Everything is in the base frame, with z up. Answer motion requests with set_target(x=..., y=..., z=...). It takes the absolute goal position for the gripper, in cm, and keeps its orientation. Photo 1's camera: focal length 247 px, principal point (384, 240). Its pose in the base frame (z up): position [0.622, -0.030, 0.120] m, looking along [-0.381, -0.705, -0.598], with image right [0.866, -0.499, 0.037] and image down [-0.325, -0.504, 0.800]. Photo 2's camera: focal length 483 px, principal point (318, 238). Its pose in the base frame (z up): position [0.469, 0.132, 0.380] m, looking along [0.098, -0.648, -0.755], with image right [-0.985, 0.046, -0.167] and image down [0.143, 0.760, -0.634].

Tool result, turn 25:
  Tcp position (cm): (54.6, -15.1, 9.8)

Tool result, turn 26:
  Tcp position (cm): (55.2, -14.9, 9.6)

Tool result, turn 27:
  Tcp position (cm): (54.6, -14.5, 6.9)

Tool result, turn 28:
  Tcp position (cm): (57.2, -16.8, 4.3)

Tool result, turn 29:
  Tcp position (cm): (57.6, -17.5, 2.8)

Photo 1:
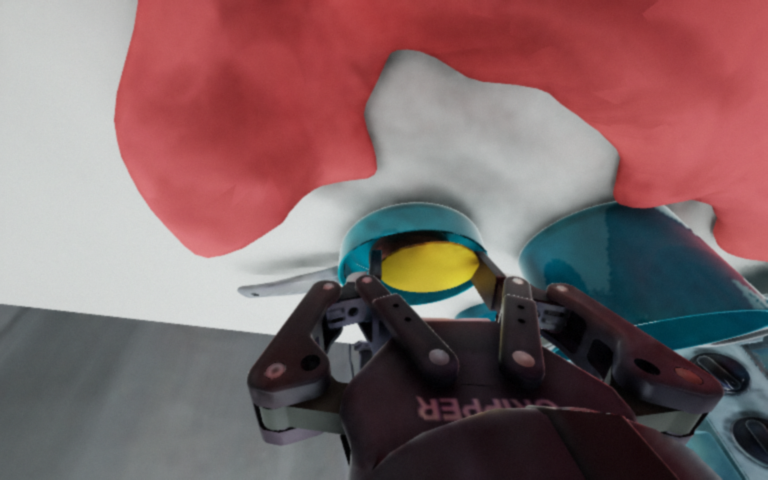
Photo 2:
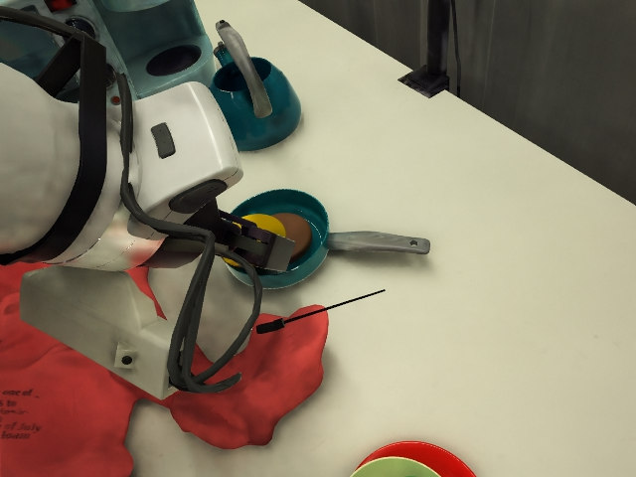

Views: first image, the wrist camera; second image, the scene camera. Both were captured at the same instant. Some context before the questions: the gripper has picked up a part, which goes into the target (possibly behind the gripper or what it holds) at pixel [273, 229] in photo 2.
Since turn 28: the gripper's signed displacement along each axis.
(0.4, -0.7, -1.5)
